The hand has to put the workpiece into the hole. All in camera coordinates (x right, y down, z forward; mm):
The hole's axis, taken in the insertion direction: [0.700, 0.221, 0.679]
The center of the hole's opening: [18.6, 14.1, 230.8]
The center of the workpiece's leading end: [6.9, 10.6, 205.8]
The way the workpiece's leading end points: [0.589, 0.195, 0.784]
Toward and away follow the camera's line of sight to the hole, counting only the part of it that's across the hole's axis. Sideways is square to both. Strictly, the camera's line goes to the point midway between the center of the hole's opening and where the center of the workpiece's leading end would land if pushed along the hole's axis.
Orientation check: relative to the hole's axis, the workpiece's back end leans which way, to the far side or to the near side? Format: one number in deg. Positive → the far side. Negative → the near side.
-9

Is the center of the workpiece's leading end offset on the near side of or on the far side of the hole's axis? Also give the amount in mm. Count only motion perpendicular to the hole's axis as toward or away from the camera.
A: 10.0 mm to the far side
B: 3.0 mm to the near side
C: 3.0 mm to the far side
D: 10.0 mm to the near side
D

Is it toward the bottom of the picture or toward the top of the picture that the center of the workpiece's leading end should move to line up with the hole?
Up
